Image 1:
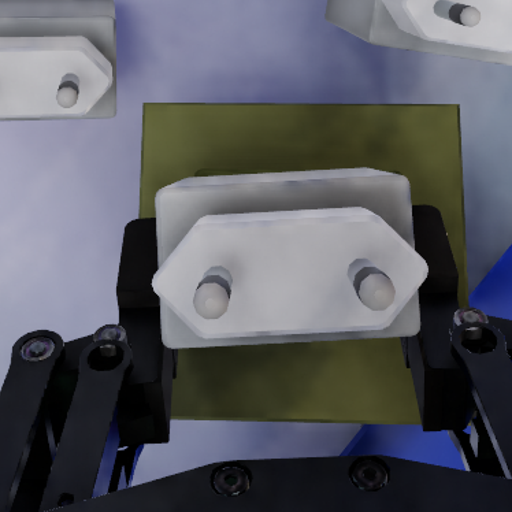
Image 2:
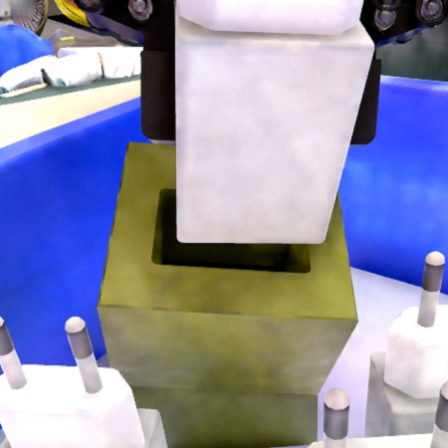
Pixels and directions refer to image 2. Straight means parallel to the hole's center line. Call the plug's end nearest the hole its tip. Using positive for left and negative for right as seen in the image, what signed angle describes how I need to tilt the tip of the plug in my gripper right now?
2°
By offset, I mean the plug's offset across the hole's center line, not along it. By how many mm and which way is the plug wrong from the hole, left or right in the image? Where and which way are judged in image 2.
3.6 mm right
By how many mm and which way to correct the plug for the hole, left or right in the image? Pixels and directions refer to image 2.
3.6 mm left
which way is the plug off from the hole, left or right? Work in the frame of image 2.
right
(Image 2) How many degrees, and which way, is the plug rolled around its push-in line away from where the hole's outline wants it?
4° counterclockwise.
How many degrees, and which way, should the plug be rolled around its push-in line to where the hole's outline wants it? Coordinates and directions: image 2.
4° clockwise.
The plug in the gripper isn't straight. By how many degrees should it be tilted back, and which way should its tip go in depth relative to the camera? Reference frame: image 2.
8°, tip away from the camera
